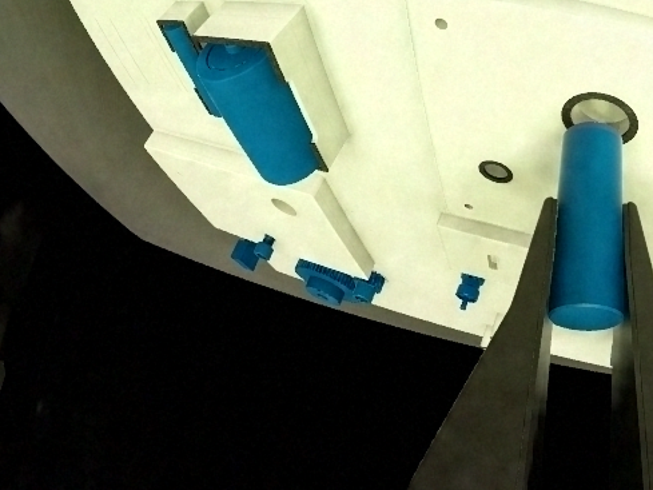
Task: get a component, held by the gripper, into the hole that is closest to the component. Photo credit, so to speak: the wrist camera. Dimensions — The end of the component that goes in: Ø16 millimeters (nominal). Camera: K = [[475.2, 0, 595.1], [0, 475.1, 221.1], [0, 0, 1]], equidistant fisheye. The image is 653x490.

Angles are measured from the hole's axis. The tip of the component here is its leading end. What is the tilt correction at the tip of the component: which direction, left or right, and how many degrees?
Right, 9.7°

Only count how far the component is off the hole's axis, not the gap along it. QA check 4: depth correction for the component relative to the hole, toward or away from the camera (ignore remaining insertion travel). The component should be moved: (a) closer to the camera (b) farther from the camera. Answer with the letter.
b
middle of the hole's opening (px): (599, 121)
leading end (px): (592, 140)
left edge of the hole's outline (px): (569, 113)
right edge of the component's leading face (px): (621, 144)
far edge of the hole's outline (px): (594, 140)
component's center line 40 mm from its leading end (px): (587, 280)
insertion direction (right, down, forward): [0.19, -0.84, 0.51]
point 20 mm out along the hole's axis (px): (585, 176)
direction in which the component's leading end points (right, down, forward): [0.02, -0.85, 0.52]
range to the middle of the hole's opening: 13.5 cm
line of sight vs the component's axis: 48.9°
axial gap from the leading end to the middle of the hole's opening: 11 mm
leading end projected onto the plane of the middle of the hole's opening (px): (599, 112)
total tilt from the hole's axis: 9.9°
